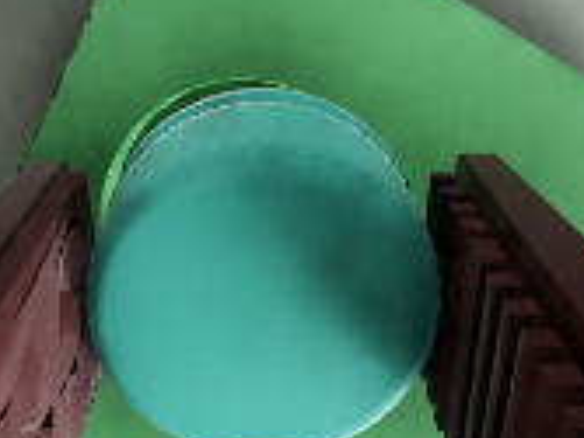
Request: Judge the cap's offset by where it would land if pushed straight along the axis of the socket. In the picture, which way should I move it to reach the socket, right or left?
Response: left

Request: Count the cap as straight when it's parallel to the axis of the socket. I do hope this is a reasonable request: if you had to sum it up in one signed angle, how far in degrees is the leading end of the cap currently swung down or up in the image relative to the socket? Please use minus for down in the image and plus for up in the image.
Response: +14°

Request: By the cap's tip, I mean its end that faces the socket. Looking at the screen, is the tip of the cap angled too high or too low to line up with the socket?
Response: Too high
